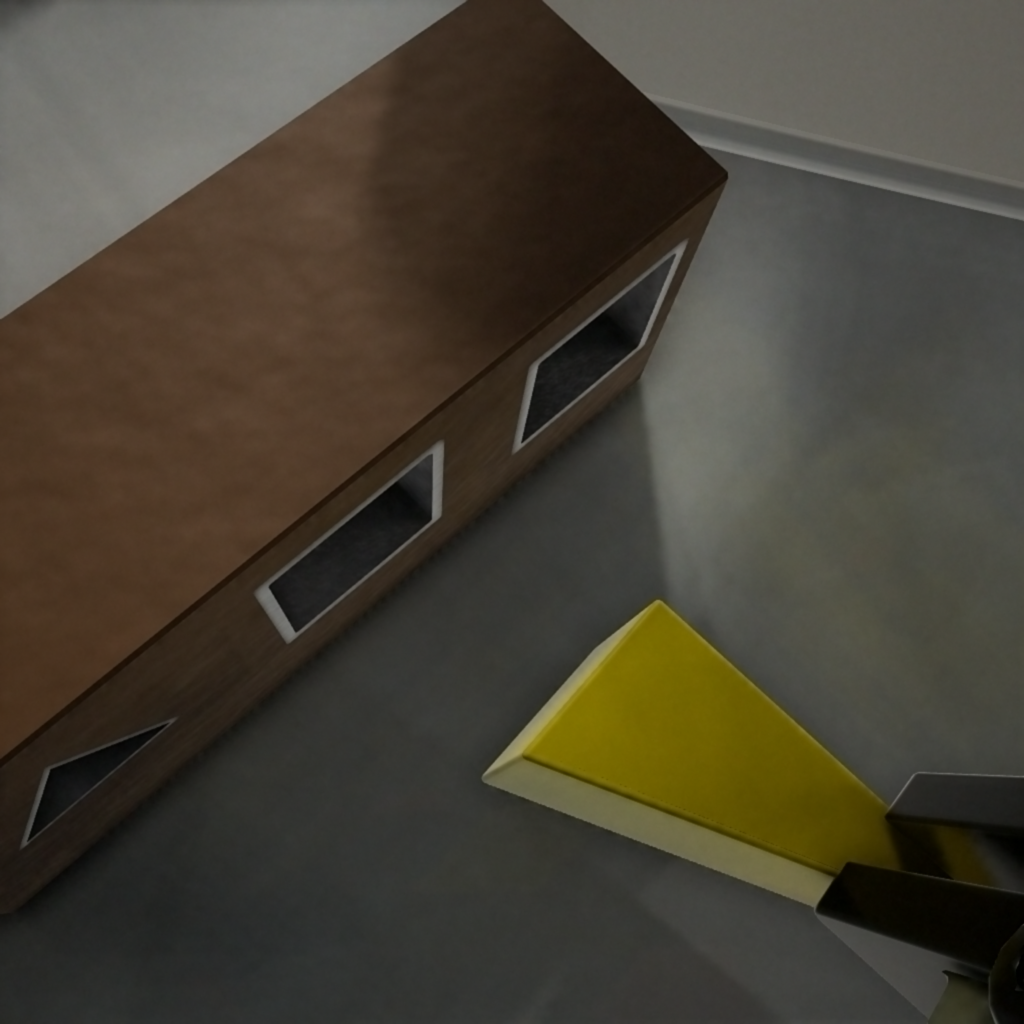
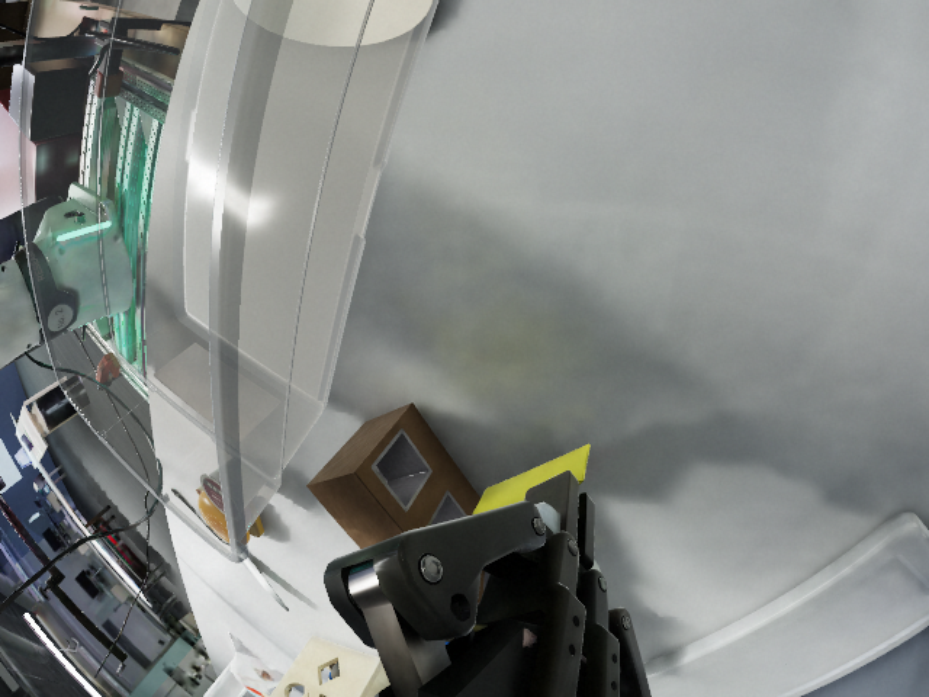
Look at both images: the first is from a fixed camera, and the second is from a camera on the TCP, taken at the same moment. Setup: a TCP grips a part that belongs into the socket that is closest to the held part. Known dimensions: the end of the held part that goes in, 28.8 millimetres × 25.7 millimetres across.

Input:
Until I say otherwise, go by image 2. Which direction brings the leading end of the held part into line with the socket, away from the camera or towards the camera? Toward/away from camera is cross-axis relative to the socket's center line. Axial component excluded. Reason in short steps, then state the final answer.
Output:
Image 2: leading end at [491, 523], socket at [451, 528]
Image 1: leading end at [563, 693], socket at [359, 549]
Let g be the gap along the axis, d the offset away from image 2's camera, and s the offset downward in image 2
s ≈ 0.7 mm
In image 2 it looks 19.7 mm out along the axis: 0.77 g + 0.63 d = 19.7
In image 1 it looks 6.8 mm across the axis (right is positive): -0.76 d - 0.66 s = 6.8
Solving: g = 33.4 mm, d = -9.6 mm
So: Away

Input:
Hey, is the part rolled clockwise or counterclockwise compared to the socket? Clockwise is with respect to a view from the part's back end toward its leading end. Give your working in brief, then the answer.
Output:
Across its leading end, its midline runs from [476, 504] to [504, 541]
Matched to the socket, that would run from [476, 506] to [505, 539]
So it's rolled about 6° clockwise
So: Clockwise

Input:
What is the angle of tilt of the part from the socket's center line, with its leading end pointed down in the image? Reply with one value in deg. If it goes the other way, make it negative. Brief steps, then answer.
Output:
Leading end at [491, 523]
50 mm back along its center line: [581, 491]
If it were straight, that would be at [585, 503]
The difference has a component of 12.7 px up in the image
At about 2.25 px/mm, that's 12.7 / 2.25 = 5.6 mm
Its back end leans asin(5.6 / 50) = 6° that way, so its leading end points down in the image
So: 6

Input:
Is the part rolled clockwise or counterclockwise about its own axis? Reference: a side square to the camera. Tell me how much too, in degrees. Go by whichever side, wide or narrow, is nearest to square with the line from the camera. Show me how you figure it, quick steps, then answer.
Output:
Across its leading end, its midline runs from [476, 504] to [504, 541]
Square to the camera, that would run from [483, 499] to [499, 547]
So it's rolled about 31° counterclockwise
So: Counterclockwise, 31 degrees
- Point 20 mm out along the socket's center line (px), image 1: [456, 656]
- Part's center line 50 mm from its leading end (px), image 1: [863, 974]
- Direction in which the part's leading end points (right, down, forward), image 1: [-0.73, -0.68, 0.09]
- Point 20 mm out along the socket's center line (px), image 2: [480, 524]
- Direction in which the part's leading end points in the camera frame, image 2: [-0.75, 0.47, 0.46]
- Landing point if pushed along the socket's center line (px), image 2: [439, 531]
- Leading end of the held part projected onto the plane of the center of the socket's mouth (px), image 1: [390, 505]
